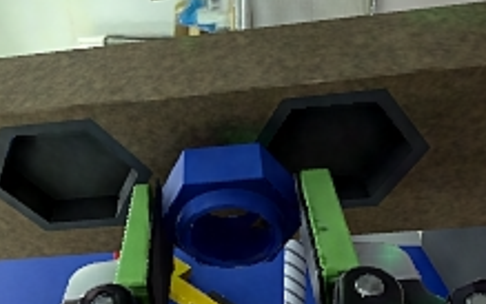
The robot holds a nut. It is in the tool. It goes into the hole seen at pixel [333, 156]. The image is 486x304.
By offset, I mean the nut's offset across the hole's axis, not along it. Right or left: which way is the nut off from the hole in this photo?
It's off to the left.
